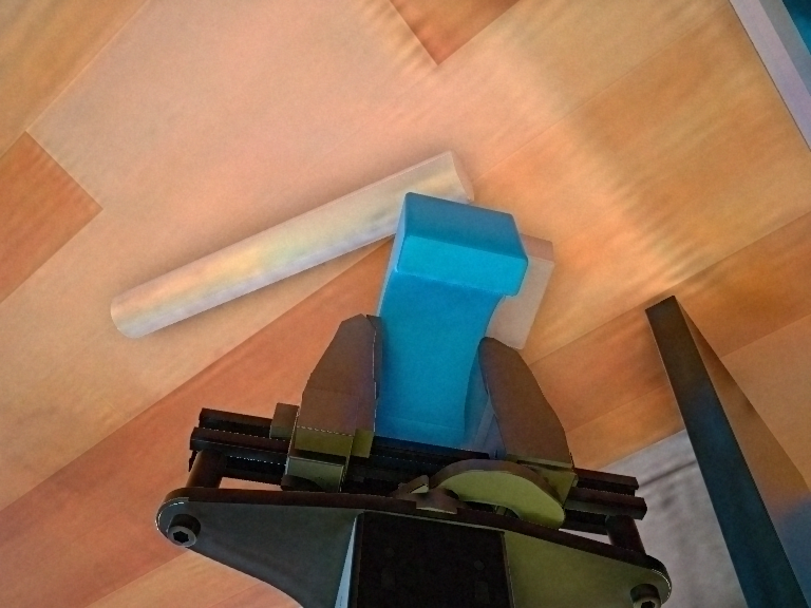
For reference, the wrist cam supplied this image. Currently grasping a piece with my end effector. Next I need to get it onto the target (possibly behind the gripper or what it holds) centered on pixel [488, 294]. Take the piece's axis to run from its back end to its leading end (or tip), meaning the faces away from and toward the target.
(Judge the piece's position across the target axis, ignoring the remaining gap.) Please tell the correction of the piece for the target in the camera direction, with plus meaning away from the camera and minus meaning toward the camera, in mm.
-2 mm

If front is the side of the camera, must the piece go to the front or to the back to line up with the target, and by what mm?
To the front, 2 mm.

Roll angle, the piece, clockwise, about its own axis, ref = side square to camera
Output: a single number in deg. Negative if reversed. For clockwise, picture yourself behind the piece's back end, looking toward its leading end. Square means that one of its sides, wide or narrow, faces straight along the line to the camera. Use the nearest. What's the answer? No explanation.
17

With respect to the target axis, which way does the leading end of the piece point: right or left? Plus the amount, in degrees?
7° left

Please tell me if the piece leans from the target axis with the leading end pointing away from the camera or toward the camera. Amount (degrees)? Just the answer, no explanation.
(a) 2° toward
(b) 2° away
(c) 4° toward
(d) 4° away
b

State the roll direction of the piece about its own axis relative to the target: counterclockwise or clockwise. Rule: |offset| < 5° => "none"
none

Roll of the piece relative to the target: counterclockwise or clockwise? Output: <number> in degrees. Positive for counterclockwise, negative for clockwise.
-1

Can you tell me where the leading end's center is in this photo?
(432, 300)

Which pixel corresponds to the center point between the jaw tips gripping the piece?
(421, 363)

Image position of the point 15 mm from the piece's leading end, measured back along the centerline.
(434, 328)

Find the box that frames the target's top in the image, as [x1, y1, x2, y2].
[425, 234, 556, 350]

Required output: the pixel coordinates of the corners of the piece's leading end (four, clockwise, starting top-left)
(406, 189), (514, 212), (455, 396), (361, 378)

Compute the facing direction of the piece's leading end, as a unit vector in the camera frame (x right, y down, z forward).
[0.01, -0.48, 0.88]

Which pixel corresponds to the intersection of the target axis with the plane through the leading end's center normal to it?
(488, 300)

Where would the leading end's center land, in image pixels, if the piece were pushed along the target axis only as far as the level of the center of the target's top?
(433, 295)
